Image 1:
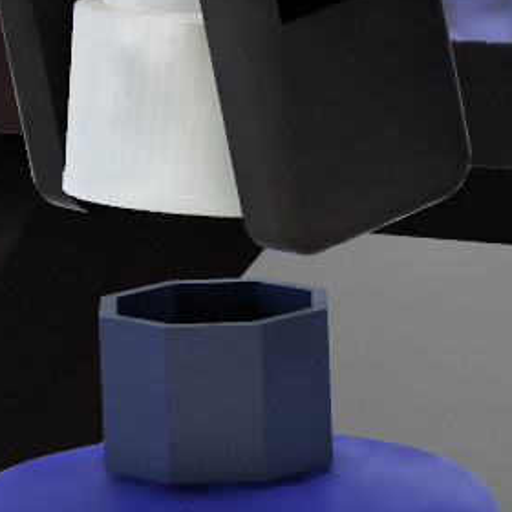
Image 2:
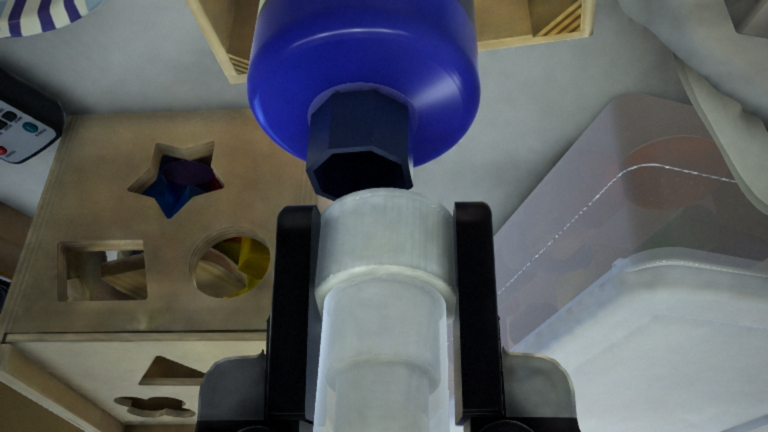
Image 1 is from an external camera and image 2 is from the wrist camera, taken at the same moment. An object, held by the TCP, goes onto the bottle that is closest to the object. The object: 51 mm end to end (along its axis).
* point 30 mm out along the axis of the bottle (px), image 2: (354, 315)
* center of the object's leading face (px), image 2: (387, 232)
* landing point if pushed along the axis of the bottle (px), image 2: (387, 187)
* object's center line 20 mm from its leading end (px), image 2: (384, 321)
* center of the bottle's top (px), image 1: (214, 302)
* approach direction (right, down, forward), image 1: [0.04, 0.98, 0.17]
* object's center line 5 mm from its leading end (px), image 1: (220, 142)
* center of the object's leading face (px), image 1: (218, 197)

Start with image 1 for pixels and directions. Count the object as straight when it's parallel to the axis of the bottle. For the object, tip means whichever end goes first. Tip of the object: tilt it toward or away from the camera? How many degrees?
Away, 3.9°

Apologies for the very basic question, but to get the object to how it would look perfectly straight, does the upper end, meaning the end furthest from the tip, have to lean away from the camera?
No

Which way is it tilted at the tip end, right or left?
left
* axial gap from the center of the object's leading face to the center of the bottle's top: 10.8 mm

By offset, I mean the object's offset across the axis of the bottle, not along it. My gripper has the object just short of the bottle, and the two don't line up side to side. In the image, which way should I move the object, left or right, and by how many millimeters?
Left, 0.7 mm

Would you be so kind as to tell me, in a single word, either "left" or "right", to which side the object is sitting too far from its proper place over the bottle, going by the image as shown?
right
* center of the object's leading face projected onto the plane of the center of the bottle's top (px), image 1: (222, 316)

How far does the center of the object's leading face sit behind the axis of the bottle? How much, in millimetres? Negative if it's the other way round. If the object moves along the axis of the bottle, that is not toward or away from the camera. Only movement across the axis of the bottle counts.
-6.3

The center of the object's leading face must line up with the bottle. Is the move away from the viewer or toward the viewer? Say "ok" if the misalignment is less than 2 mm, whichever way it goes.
away
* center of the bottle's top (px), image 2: (360, 178)
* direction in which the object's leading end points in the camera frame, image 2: [0.02, -0.78, 0.62]
